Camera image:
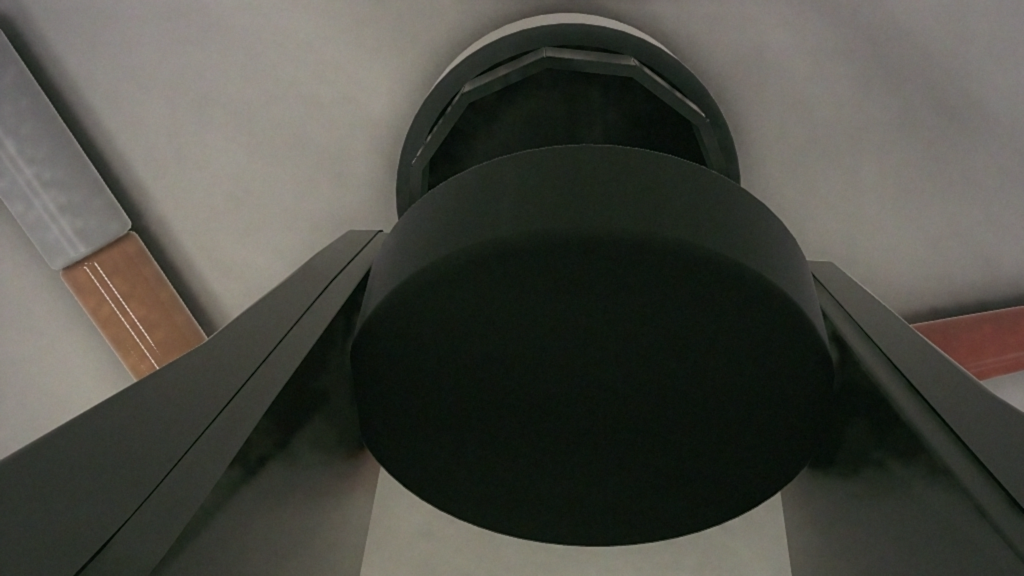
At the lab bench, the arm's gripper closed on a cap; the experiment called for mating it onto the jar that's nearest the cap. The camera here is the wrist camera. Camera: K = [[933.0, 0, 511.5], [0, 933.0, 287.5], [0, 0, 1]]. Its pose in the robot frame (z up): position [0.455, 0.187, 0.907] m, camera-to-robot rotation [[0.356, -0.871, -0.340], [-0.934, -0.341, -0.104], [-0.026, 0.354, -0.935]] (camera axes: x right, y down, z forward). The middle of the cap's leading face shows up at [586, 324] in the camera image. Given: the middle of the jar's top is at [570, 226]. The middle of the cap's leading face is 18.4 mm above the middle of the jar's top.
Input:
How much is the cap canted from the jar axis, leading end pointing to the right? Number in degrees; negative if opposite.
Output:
5
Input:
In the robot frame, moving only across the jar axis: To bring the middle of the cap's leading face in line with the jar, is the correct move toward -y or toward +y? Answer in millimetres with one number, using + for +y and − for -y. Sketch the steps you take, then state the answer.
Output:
Move to the right ≈ -0.5 mm, along [0.48, -0.88, 0.00]
Move away from the viewer ≈ -5.6 mm, along [-0.88, -0.48, 0.00]
y: -0.5 × -0.88 + -5.6 × -0.48 = 3.1 mm
Answer: 3.1
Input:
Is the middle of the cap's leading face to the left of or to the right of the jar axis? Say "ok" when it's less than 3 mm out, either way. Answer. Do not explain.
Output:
ok
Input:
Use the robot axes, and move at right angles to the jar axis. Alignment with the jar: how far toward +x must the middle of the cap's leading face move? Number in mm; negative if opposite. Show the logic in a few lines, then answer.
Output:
Move to the right ≈ -0.5 mm, along [0.48, -0.88, 0.00]
Move away from the viewer ≈ -5.6 mm, along [-0.88, -0.48, 0.00]
x: -0.5 × 0.48 + -5.6 × -0.88 = 4.7 mm
Answer: 4.7
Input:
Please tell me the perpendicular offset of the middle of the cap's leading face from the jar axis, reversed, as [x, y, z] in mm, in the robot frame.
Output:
[4.7, 3.2, 0.0]
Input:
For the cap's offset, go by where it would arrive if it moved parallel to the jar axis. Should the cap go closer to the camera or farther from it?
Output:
Closer
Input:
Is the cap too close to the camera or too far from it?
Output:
Too far
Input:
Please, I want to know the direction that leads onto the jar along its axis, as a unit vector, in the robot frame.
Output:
[0.00, 0.00, -1.00]
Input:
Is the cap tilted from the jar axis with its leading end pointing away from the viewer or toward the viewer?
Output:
toward
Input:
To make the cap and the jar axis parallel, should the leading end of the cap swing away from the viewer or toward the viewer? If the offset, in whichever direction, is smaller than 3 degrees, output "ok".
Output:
away
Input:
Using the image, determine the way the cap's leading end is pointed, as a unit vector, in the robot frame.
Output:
[0.38, 0.10, -0.92]
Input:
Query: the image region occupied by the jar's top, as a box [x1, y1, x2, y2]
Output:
[406, 59, 735, 372]
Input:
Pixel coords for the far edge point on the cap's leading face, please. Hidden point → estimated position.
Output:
[609, 457]
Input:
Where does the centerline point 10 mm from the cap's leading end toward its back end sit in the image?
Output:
[585, 396]
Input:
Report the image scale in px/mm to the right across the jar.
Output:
8.1
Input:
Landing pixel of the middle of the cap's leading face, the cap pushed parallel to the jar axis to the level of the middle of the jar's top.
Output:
[579, 267]
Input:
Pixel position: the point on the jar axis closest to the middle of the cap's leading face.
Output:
[575, 277]
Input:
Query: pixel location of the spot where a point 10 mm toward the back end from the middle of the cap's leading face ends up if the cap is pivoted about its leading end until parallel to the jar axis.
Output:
[591, 364]
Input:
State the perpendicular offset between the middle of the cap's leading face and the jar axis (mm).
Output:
5.6 mm
